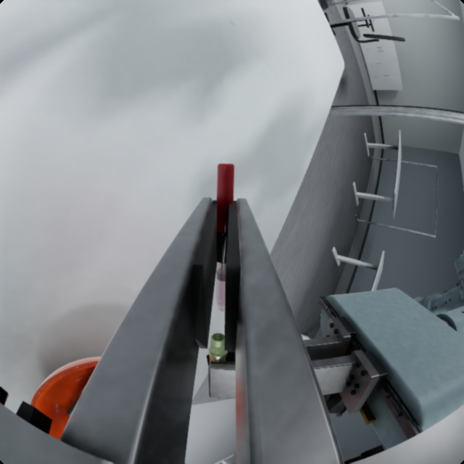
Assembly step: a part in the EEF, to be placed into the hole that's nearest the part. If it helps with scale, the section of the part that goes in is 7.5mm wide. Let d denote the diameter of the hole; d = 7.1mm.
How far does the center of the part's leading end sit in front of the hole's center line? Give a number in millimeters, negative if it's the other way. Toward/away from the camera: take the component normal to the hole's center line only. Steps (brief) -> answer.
Leading end at [223, 308], hole at [218, 337]
Gap along the axis ≈ 20.7 mm
Pushed straight in, it lands at [222, 338]
Its miss has a component of 1.4 px toward the viewer
Scale that way ≈ 1.09 px/mm
Offset = 1.4 / 1.09 = 1.3 mm
Final answer: +1.3
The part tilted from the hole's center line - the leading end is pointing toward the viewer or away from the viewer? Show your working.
If it were straight, the part would be seen about 59° from end-on
It's seen about 47° from end-on
Its rear end leans 59 - 47 = 12° toward the viewer, so its leading end points away from the viewer
Final answer: Away
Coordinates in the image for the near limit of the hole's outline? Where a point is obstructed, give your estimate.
[218, 341]
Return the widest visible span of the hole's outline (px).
13 px
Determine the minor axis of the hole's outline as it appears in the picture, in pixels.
8 px
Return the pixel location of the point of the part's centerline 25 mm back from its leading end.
[223, 267]
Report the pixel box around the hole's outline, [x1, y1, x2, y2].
[211, 333, 224, 341]
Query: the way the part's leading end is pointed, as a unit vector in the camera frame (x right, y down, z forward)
[-0.03, 0.92, 0.40]
